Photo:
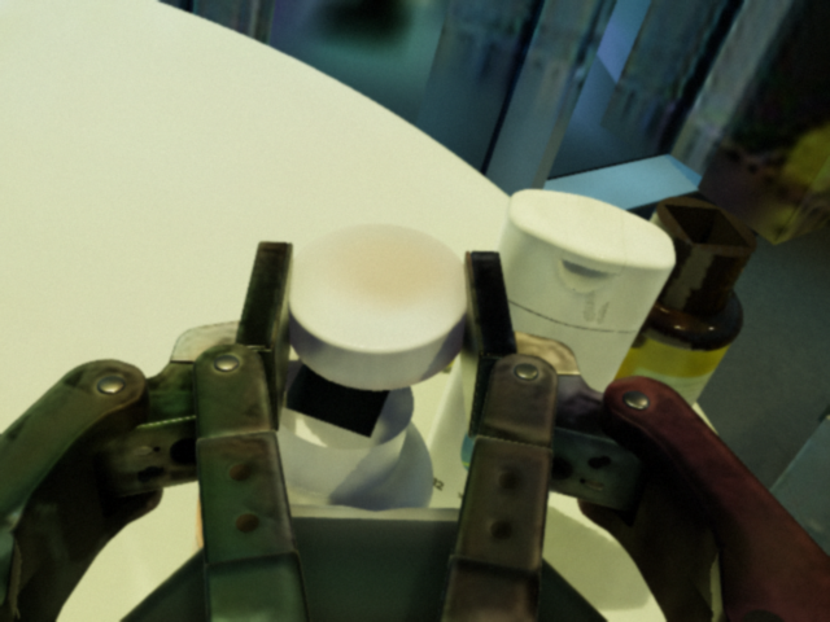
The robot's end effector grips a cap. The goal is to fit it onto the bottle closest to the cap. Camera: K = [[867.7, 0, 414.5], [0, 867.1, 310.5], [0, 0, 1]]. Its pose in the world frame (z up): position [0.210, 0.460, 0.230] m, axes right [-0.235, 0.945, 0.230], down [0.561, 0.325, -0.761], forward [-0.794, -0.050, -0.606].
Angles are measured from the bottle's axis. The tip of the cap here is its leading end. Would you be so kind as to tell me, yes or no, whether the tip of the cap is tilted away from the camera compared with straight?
Yes
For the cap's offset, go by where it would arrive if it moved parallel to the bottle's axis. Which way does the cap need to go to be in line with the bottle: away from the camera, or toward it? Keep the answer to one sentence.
It needs to go toward the camera.
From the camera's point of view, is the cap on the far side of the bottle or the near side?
The far side
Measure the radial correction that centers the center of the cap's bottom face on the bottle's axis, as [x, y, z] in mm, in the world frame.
[7.2, -3.4, 0.0]
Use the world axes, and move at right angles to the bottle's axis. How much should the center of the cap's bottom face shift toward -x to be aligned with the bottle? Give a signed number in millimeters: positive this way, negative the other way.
-7.2
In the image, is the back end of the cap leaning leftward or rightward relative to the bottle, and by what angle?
Leftward, 10°
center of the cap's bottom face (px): [377, 321]
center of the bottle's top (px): [339, 391]
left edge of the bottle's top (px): [264, 371]
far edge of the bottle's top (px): [352, 342]
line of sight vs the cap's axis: 44°
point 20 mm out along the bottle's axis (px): [356, 324]
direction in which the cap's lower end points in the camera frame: [-0.04, 0.70, 0.71]
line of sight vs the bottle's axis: 46°
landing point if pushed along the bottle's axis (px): [362, 376]
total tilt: 13°
